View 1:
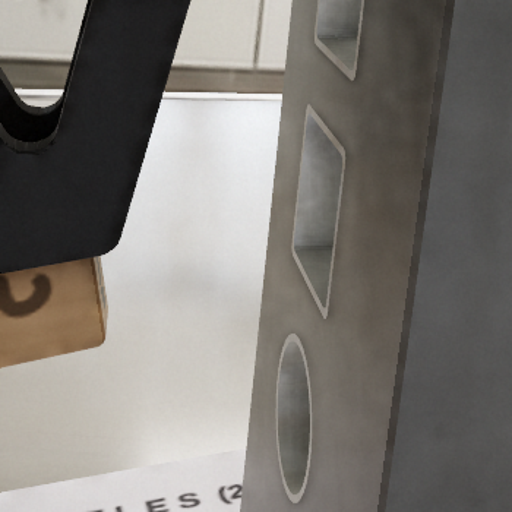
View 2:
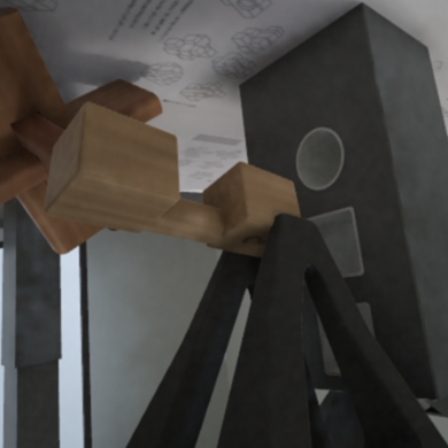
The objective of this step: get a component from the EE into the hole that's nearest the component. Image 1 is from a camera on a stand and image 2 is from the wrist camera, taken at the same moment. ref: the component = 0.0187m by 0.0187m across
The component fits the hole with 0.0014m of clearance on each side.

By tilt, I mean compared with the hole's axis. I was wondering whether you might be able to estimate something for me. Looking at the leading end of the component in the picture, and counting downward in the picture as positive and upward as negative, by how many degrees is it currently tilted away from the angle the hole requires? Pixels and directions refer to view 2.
+11°
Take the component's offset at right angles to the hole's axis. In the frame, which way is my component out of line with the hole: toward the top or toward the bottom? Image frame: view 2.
top
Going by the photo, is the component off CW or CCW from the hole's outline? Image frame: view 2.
It's off 15° CCW.
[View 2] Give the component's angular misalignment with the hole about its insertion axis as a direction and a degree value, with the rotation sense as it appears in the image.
anticlockwise 15 deg
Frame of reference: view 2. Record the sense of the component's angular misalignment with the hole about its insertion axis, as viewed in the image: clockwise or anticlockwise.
anticlockwise
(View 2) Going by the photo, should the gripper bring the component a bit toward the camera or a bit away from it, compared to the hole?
A bit away from the camera, 1.1 mm.
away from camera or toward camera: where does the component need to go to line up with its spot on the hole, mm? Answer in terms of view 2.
away from camera, 1.1 mm
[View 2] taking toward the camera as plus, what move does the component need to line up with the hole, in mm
-1.1 mm
